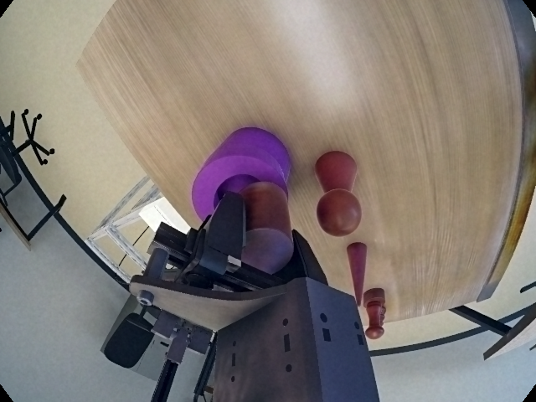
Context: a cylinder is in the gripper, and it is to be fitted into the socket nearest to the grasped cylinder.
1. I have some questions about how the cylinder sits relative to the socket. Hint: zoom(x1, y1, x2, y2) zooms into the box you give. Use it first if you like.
zoom(180, 130, 320, 270)
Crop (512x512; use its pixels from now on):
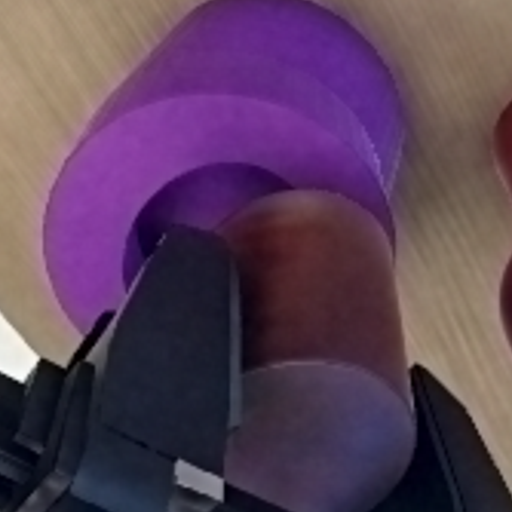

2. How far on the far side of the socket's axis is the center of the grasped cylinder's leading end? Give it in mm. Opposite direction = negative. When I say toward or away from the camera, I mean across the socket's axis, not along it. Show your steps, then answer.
Leading end at (286, 287), socket at (216, 261)
Gap along the axis ≈ 13.1 mm
Pushed straight in, it lands at (286, 249)
Its miss has a component of 17.3 px closer to the camera
Scale that way ≈ 4.55 px/mm
Offset = 17.3 / 4.55 = 3.8 mm
So: -3.8

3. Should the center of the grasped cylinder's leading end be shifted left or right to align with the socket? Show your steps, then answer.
Leading end at (286, 287), socket at (216, 261)
Gap along the axis ≈ 13.1 mm
Pushed straight in, it lands at (286, 249)
Its miss has a component of 68.6 px right
Scale that way ≈ 5.3 px/mm
Offset = 68.6 / 5.3 = 12.9 mm
So: left

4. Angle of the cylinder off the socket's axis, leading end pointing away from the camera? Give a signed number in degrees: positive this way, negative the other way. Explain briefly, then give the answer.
If it were straight, the cylinder would be seen about 33° from end-on
It's seen about 39° from end-on
Its rear end leans 39 - 33 = 6° farther from the camera, so its leading end points closer to the camera
So: -6
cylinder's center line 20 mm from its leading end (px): (284, 367)
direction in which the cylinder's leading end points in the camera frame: [-0.02, -0.60, 0.80]
